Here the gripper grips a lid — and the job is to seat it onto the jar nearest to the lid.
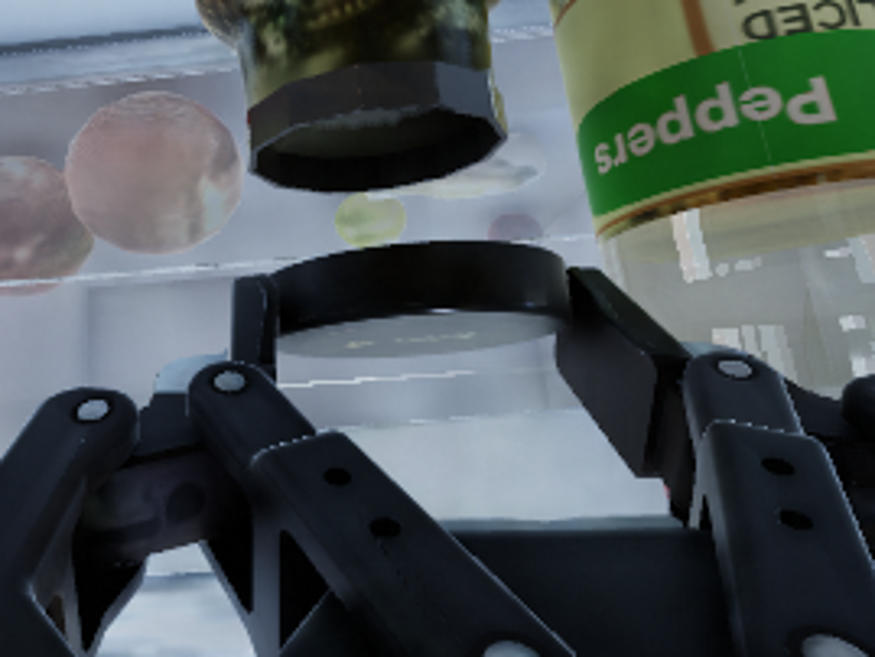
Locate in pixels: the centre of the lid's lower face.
(405, 278)
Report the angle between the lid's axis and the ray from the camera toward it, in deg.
78
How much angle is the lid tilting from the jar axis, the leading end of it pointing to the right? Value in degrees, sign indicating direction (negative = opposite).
+1
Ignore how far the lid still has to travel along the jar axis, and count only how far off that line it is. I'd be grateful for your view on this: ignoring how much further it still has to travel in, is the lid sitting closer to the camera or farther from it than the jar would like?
farther
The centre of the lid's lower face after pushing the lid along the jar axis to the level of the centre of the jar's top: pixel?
(390, 160)
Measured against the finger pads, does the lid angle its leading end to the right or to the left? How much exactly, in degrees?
1° left
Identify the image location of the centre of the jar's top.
(374, 155)
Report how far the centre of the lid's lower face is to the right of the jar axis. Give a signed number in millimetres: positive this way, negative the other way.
+3.1
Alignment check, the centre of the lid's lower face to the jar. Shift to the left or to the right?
Left
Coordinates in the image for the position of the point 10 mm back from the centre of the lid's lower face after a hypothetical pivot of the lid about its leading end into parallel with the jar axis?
(412, 329)
